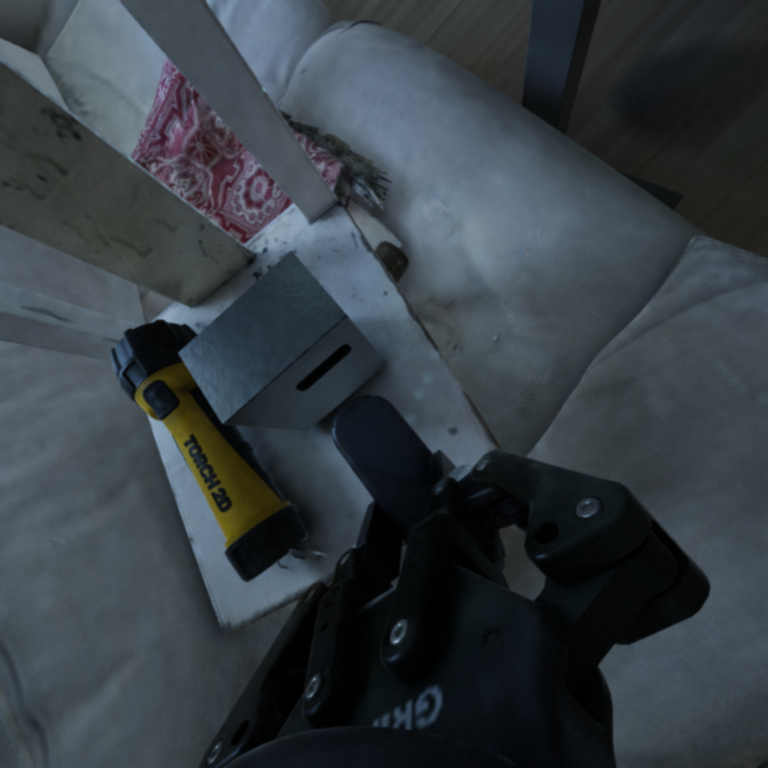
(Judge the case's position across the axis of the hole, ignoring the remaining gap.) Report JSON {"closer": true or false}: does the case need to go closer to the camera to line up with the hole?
{"closer": true}
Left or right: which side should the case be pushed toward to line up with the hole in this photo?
right
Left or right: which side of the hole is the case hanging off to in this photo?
left
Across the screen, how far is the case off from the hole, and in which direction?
2 mm to the left
